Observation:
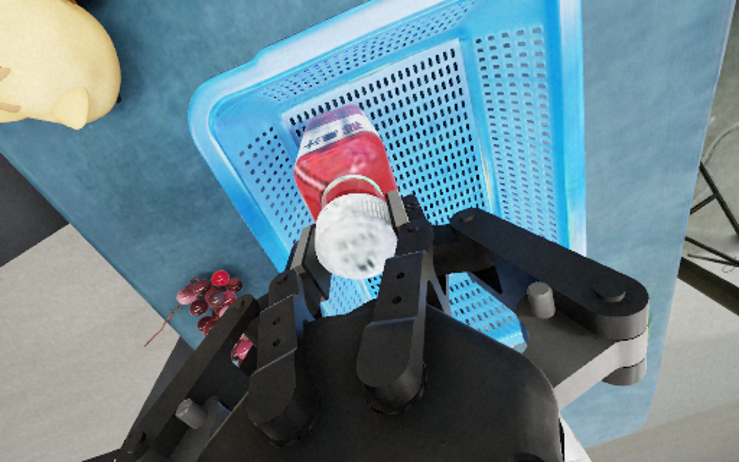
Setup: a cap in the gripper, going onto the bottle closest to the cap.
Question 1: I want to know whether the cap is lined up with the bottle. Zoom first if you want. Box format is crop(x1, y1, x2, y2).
crop(270, 160, 420, 310)
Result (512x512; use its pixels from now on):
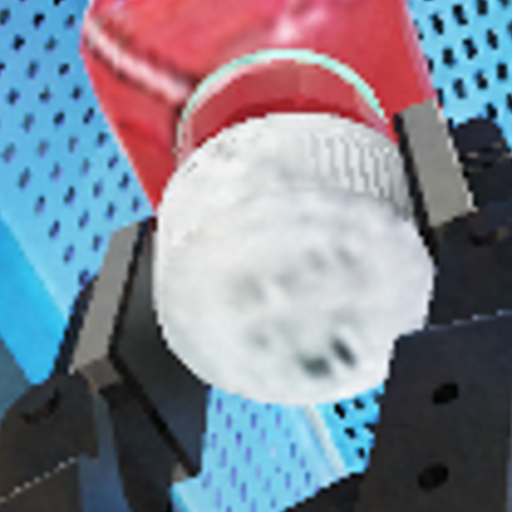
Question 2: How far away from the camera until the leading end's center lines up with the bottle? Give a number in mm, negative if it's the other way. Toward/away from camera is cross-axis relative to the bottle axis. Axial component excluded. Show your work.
Leading end at (296, 231), bottle at (292, 204)
Gap along the axis ≈ 4.9 mm
Pushed straight on, it lands at (293, 216)
Its miss has a component of 12.4 px further from the camera
Scale that way ≈ 5.95 px/mm
Offset = 12.4 / 5.95 = 2.1 mm
Answer: -2.1
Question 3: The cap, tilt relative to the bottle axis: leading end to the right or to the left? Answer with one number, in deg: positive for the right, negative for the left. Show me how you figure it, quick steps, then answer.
Leading end at (296, 231)
10 mm back along its center line: (300, 275)
If it were straight, that would be at (302, 266)
The difference has a component of 3.4 px to the left
At about 7.26 px/mm, that's 3.4 / 7.26 = 0.5 mm
Its rear end leans asin(0.5 / 10) = 3° that way, so its leading end points to the right
Answer: 3
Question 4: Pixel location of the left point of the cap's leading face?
(160, 251)
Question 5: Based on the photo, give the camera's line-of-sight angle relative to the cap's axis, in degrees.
37°
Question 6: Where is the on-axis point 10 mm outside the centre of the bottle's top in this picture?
(298, 236)
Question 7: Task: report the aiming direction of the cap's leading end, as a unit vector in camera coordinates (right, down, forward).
[-0.09, -0.61, 0.79]
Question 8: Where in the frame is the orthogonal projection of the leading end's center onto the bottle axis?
(295, 219)
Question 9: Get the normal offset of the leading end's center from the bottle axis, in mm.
2.1 mm
